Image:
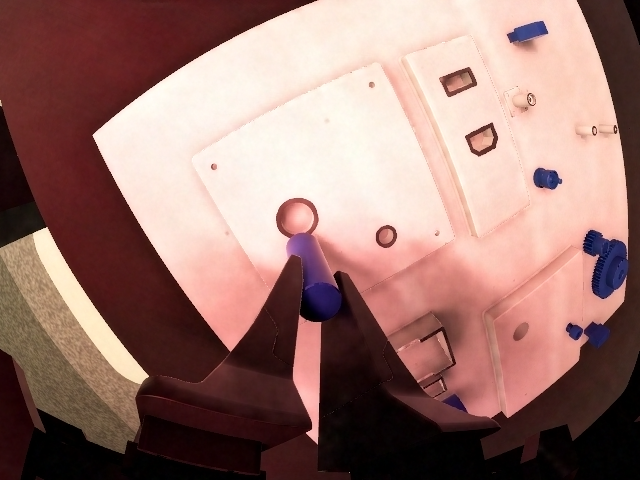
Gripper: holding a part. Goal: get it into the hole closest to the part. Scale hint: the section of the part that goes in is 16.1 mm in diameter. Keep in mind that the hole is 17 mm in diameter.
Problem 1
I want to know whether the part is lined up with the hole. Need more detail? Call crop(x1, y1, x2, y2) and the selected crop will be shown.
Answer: crop(220, 170, 390, 340)
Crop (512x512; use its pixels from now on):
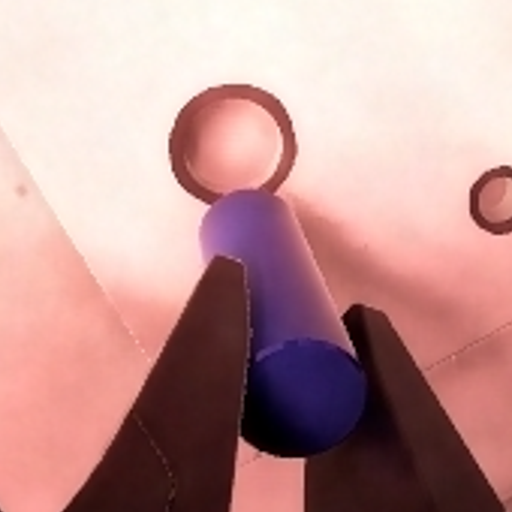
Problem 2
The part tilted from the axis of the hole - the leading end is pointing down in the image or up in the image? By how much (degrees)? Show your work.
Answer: Leading end at (248,234)
30 mm back along its center line: (275,321)
If it were straight, that would be at (265,304)
The difference has a component of 17.1 px down in the image
At about 7.11 px/mm, that's 17.1 / 7.11 = 2.4 mm
Its rear end leans asin(2.4 / 30) = 5° that way, so its leading end points up in the image
Final answer: 5° up
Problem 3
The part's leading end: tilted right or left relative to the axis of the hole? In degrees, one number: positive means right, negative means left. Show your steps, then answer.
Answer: Leading end at (248,234)
30 mm back along its center line: (275,321)
If it were straight, that would be at (265,304)
The difference has a component of 9.6 px right
At about 7.69 px/mm, that's 9.6 / 7.69 = 1.2 mm
Its rear end leans asin(1.2 / 30) = 2° that way, so its leading end points left
Final answer: -2
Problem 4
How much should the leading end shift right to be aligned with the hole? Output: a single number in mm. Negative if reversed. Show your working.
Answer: Leading end at (248,234), hole at (232,147)
Gap along the axis ≈ 13.1 mm
Pushed straight in, it lands at (243,211)
Its miss has a component of 9.4 px right
Scale that way ≈ 5.81 px/mm
Offset = 9.4 / 5.81 = 1.6 mm
Final answer: -1.6
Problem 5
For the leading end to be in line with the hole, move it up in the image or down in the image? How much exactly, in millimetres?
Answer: 11.4 mm up
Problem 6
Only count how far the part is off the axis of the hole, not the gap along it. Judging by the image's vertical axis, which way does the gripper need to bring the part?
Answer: Up
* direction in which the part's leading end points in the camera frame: [-0.17, -0.35, 0.92]
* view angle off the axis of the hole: 13°
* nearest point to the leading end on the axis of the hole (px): (237,165)
